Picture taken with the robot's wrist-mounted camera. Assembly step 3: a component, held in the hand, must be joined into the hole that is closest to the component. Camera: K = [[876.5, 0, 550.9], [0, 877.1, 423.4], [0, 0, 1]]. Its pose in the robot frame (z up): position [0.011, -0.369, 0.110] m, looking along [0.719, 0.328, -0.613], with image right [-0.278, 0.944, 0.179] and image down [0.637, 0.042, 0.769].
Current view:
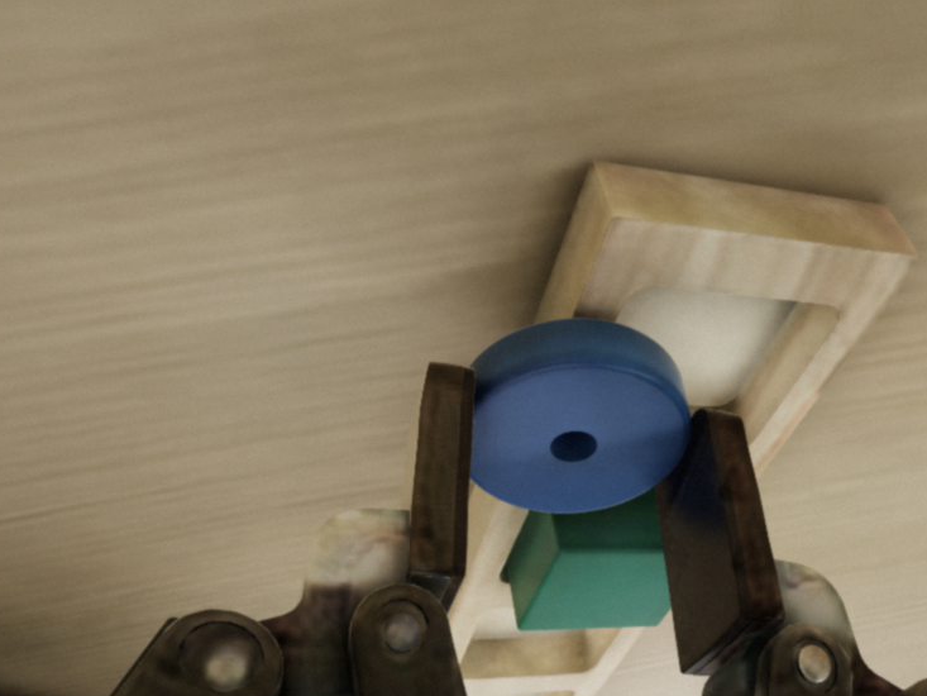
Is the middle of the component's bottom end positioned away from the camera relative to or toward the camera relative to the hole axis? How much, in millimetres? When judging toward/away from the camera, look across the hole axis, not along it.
Toward, 10 mm
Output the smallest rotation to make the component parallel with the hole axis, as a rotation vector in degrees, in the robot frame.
[-7, 1, 0]
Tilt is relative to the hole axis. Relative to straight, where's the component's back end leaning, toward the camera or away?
It's leaning toward the camera.
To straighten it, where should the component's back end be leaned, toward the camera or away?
It should be leaned away from the camera.
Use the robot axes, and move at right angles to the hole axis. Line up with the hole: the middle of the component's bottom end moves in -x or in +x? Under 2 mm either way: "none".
-x
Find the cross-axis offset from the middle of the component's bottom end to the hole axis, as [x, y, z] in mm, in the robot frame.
[-3.0, 23.9, 0.0]
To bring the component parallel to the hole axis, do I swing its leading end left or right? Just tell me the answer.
Left
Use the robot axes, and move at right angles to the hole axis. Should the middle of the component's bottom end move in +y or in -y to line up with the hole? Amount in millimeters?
+y, 24 mm
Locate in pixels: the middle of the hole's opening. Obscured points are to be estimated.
(697, 379)
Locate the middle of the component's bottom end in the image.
(569, 399)
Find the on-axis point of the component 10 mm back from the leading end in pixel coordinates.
(573, 445)
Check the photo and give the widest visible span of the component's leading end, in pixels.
228 px
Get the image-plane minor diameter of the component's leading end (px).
156 px
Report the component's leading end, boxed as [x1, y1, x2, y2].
[455, 313, 682, 470]
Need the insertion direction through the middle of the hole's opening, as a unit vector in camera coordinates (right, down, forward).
[-0.18, -0.77, 0.61]
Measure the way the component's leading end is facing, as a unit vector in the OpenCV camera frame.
[-0.06, -0.74, 0.67]
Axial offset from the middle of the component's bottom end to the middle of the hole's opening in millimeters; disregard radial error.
4 mm
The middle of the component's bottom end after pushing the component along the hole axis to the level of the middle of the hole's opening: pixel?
(564, 382)
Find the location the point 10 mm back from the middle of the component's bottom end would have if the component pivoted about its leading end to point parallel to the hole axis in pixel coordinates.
(581, 447)
